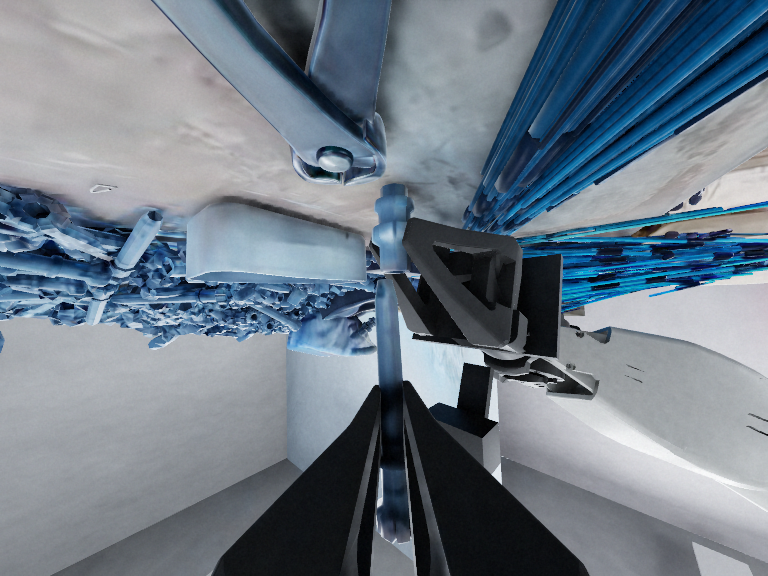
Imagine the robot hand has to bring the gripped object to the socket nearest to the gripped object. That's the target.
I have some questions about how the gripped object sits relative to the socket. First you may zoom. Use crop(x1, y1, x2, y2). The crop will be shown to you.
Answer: crop(340, 260, 450, 370)
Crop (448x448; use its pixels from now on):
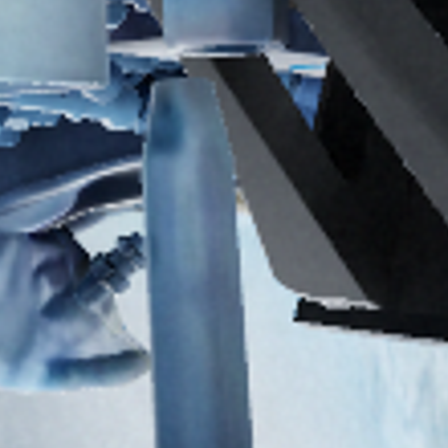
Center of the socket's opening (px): x=226, y=49
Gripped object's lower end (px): x=182, y=83
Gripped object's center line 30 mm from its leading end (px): x=198, y=354
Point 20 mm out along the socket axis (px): x=231, y=212
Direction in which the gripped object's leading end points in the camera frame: [-0.06, -0.99, 0.16]
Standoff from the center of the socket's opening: 5 mm
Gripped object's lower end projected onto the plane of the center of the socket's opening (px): x=181, y=41
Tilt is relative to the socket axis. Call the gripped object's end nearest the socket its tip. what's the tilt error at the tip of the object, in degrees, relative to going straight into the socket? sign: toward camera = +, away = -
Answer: -6.5°
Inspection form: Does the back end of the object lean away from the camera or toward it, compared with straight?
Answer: The back end leans 6.5° toward the camera.
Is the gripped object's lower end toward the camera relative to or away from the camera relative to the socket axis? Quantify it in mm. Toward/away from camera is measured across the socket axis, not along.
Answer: Unclear from this view: somewhere between 17 mm toward and 2 mm away. I'd look again from closer, or from another side.
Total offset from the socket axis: 11 mm
